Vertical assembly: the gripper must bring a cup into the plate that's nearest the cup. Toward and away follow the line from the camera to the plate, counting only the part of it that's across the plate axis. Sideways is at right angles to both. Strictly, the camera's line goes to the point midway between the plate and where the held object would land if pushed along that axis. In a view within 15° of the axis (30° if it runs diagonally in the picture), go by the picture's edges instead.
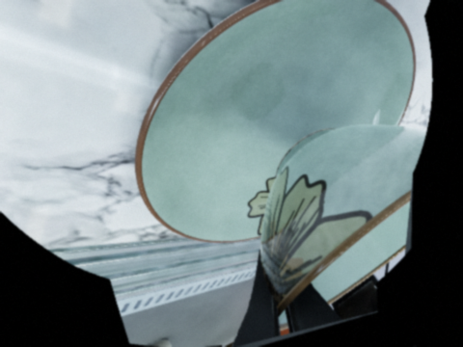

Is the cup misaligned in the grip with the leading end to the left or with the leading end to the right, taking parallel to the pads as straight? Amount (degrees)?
Left, 17 deg
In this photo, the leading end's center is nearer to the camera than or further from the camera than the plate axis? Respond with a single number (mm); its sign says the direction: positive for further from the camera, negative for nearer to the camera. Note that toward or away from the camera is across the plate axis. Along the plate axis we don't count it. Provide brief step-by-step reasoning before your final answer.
Leading end at x=312, y=161, plate at x=305, y=157
Gap along the axis ≈ 18.5 mm
Pushed straight in, it lands at x=297, y=143
Its miss has a component of 16.1 px nearer to the camera
Scale that way ≈ 0.86 px/mm
Offset = 16.1 / 0.86 = 18.7 mm
=> -18.7
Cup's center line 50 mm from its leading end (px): x=364, y=226
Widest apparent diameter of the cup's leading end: 84 px
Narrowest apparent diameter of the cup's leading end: 45 px
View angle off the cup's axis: 58 deg
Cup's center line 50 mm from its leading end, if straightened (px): x=363, y=226
